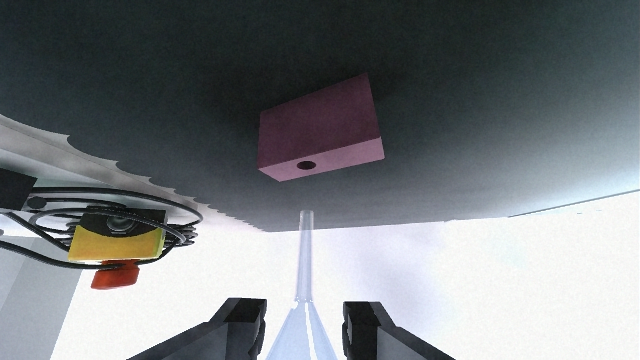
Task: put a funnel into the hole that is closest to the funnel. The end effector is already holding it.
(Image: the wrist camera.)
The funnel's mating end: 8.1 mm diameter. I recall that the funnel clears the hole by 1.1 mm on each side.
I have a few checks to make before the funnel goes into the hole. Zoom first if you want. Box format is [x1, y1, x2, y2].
[240, 120, 420, 300]
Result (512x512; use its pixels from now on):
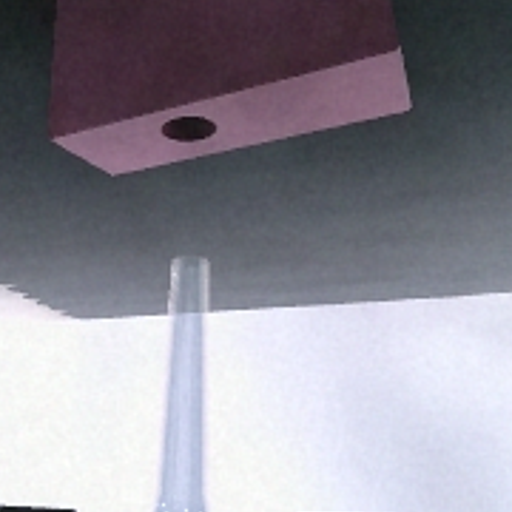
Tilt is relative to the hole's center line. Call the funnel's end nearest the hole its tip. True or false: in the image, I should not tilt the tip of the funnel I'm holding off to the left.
False
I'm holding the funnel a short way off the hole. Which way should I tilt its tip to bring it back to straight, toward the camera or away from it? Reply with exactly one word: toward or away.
toward
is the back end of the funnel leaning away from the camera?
no
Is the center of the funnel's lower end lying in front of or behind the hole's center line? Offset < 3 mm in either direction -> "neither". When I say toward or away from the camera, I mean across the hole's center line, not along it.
neither
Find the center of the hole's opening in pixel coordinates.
(189, 129)
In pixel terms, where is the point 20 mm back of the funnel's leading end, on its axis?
(186, 385)
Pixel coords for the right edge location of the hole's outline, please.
(217, 128)
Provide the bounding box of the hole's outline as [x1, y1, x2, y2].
[160, 116, 217, 141]
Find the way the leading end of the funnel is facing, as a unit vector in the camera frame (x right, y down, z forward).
[0.00, -0.85, 0.53]
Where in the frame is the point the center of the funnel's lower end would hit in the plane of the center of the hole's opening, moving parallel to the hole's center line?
(185, 133)
